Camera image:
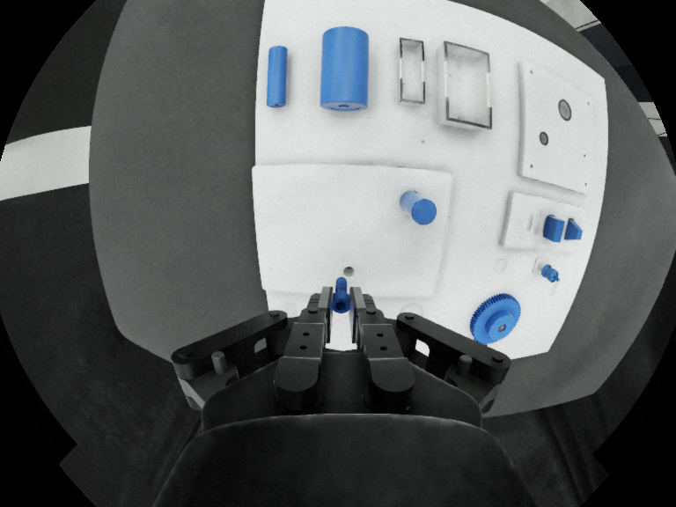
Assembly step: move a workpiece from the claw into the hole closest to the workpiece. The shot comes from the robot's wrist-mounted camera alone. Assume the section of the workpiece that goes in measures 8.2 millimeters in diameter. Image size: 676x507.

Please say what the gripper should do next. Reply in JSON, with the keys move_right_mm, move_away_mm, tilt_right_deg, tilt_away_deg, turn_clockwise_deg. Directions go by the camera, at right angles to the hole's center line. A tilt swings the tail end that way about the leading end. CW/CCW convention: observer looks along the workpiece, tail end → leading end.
{"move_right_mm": 5.2, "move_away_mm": -0.2, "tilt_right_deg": -2, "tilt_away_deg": -5, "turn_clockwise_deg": 0}
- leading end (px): (341, 281)
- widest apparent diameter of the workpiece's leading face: 11 px
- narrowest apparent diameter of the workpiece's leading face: 9 px
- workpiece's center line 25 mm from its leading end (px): (340, 302)
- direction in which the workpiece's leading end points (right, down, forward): [0.03, -0.45, 0.89]
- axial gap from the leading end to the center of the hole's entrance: 16.8 mm
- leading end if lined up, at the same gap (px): (348, 281)
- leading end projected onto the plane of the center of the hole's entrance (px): (342, 271)
